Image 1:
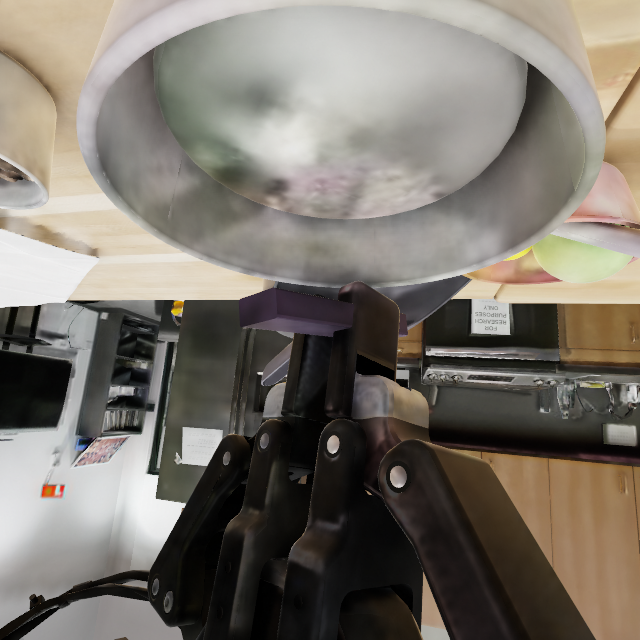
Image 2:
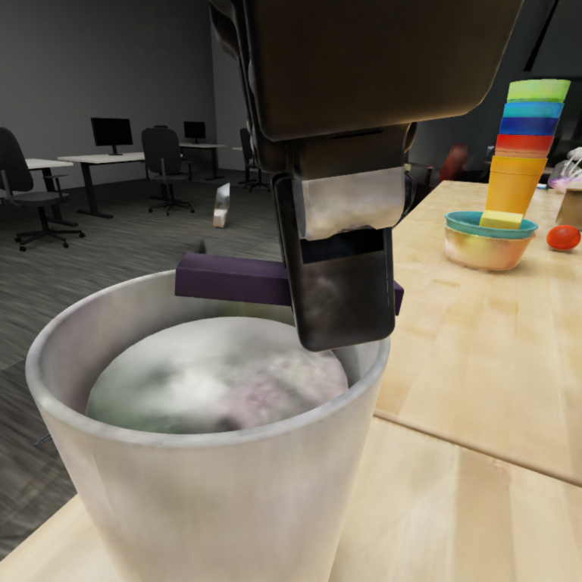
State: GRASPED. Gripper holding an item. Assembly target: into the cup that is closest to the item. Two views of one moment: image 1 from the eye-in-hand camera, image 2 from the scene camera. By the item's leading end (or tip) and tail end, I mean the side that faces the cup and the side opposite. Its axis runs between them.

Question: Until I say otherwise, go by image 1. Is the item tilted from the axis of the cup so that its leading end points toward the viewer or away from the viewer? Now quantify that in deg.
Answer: Toward, 1.3°
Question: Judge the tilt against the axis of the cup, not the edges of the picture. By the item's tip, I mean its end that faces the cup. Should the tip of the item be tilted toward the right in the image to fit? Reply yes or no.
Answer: yes
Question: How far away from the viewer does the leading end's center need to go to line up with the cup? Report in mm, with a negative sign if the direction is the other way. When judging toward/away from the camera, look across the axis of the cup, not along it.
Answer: -24.8
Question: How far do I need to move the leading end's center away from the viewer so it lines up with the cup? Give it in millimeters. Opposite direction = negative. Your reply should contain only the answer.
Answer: -24.8
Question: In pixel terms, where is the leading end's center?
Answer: (333, 307)
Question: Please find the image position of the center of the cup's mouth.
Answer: (333, 215)
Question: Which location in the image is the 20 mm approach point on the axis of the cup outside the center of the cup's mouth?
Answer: (328, 300)
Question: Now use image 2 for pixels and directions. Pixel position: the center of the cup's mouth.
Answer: (222, 319)
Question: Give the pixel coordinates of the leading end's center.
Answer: (287, 296)
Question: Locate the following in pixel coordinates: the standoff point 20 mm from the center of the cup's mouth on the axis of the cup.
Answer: (218, 257)
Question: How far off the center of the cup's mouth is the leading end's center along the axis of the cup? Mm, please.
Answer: 15.1 mm
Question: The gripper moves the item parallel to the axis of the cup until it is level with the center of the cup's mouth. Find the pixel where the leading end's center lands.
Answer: (286, 346)
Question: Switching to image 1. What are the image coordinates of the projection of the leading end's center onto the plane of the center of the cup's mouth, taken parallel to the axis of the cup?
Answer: (336, 256)
